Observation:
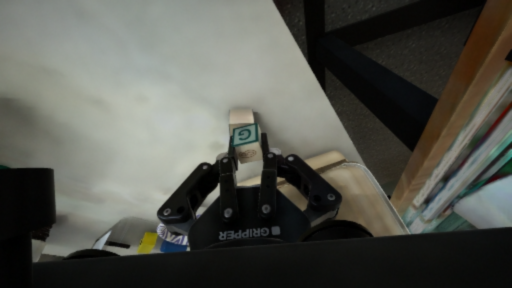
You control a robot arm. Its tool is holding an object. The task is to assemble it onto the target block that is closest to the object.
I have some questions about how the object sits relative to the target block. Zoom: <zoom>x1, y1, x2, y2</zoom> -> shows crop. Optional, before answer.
<zoom>190, 100, 290, 200</zoom>
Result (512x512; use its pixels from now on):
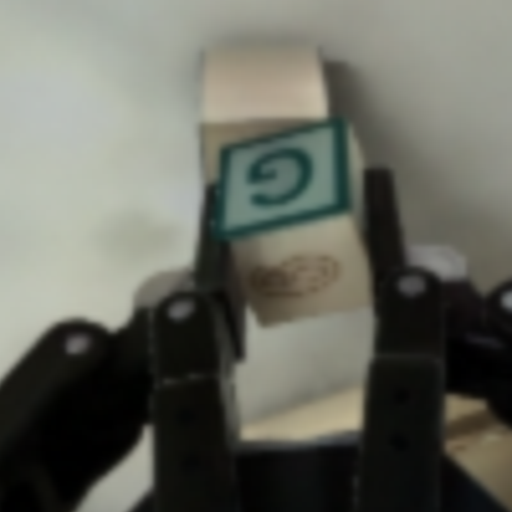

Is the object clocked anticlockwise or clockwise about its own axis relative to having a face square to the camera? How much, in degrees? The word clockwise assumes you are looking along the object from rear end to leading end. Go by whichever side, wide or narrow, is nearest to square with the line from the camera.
19° anticlockwise

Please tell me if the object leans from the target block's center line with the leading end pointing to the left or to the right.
right

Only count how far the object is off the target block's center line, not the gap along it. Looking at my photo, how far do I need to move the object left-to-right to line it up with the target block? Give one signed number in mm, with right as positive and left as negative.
-8.6 mm

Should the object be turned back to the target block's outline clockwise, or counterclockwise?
clockwise

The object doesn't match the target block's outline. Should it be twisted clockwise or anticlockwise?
clockwise

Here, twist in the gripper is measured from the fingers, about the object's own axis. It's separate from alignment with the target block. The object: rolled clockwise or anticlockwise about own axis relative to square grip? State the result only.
anticlockwise
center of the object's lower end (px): (303, 176)
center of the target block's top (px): (265, 170)
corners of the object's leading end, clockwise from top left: (218, 145), (346, 113), (382, 205), (265, 232)
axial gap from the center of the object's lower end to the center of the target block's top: 3.0 mm
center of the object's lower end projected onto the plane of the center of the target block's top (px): (302, 168)
